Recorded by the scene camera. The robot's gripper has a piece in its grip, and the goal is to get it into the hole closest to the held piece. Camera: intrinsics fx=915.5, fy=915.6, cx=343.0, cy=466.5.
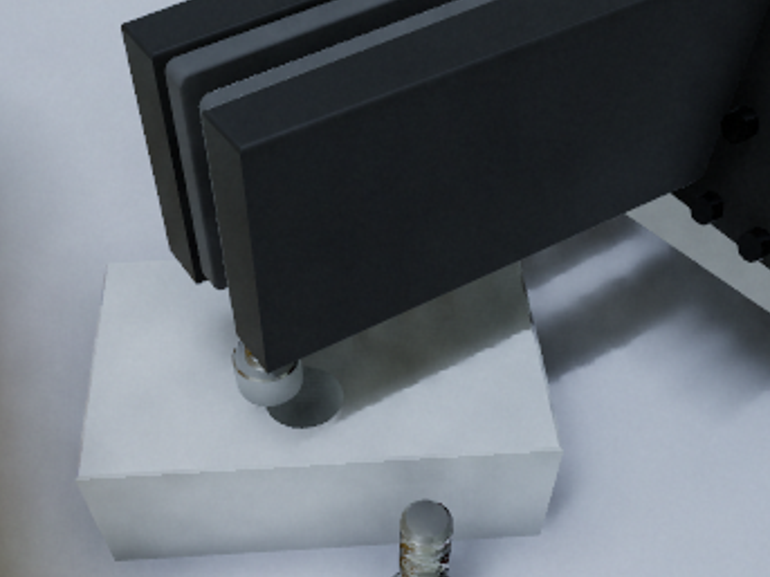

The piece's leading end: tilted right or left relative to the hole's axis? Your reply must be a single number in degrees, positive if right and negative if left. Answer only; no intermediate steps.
-0.2
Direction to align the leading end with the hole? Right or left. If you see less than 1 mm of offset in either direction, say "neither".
Right
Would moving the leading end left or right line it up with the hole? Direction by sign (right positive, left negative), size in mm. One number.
4
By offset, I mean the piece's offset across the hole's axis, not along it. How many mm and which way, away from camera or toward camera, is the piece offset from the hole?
2 mm away from the camera.
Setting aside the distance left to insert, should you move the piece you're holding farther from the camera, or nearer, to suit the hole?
Nearer
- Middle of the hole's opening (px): (303,396)
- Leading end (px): (270,382)
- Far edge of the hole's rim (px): (299,367)
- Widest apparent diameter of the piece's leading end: 66 px
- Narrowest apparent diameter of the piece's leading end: 51 px
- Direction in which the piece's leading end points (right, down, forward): [0.03, 0.55, 0.83]
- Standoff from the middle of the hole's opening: 1 mm
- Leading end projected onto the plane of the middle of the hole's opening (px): (271,388)
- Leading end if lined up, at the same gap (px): (303,391)
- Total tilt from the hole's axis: 1.2°
